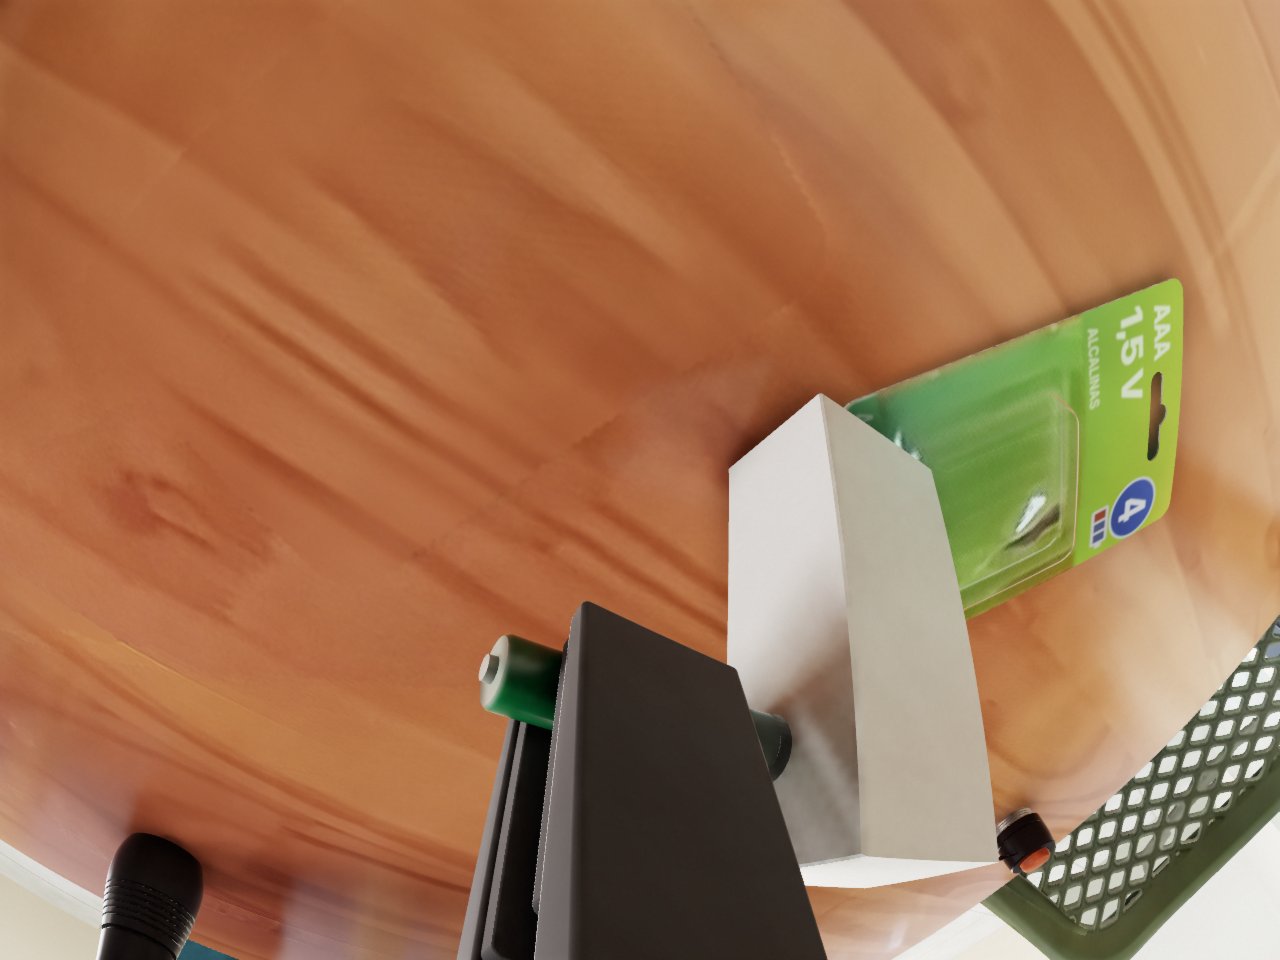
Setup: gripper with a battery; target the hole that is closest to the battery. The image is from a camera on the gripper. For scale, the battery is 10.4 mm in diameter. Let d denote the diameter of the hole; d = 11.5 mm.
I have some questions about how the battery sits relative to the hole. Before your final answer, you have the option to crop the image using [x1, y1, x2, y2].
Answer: [660, 680, 810, 830]
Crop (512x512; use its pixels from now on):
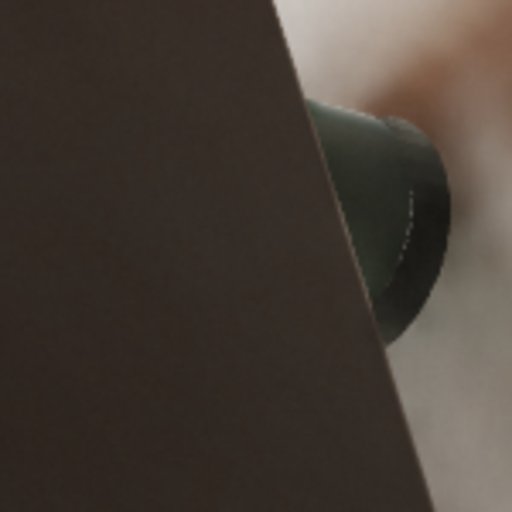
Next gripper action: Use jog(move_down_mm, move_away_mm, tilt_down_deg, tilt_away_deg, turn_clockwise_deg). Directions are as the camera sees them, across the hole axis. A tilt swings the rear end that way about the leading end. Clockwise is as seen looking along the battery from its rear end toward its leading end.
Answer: jog(0.4, -0.8, -1, -1, 0)
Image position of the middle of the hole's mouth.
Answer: (359, 239)
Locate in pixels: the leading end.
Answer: (342, 225)
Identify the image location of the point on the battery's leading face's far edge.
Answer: (275, 208)
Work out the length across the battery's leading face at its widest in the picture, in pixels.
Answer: 226 px
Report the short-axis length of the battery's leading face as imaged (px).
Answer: 141 px
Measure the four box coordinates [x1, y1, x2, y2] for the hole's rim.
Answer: [275, 117, 450, 363]
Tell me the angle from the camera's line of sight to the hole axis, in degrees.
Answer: 50 degrees
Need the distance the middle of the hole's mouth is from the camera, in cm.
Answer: 10.4 cm
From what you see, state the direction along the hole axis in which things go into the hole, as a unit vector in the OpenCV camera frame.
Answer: [0.83, 0.41, 0.37]
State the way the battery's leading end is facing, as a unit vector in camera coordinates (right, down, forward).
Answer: [0.85, 0.39, 0.35]
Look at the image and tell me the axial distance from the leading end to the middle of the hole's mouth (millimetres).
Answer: 0.6 mm
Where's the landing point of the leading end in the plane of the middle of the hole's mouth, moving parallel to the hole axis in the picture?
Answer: (351, 228)
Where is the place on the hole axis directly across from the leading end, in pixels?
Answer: (350, 237)
